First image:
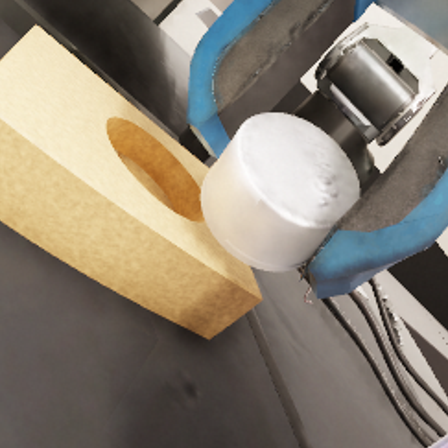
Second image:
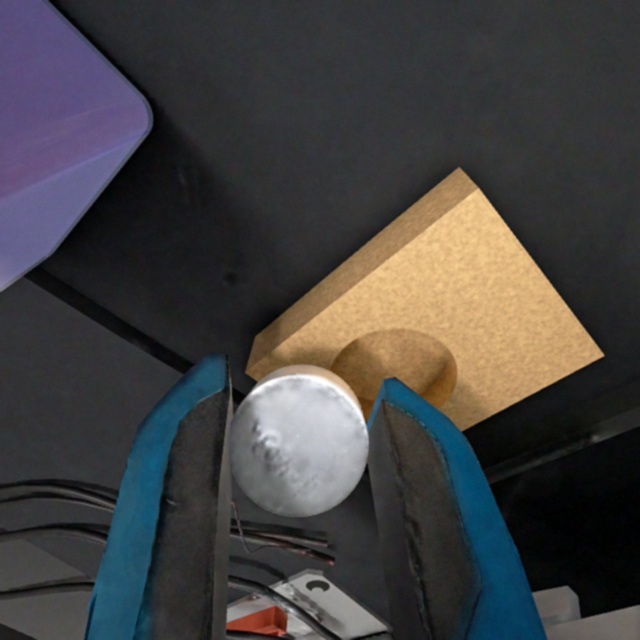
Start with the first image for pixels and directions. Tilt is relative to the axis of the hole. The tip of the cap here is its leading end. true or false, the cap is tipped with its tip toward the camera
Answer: false

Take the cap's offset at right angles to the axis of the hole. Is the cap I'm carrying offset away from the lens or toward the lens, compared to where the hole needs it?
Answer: It's offset away from the lens.

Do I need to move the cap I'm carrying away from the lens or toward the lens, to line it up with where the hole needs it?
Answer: I need to move it toward the lens.

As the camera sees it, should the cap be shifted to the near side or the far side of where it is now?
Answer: the near side

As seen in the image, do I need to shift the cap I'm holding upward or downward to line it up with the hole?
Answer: upward

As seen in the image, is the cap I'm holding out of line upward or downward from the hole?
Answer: downward

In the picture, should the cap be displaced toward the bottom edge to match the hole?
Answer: No

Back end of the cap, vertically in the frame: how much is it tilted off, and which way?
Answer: 9°, up
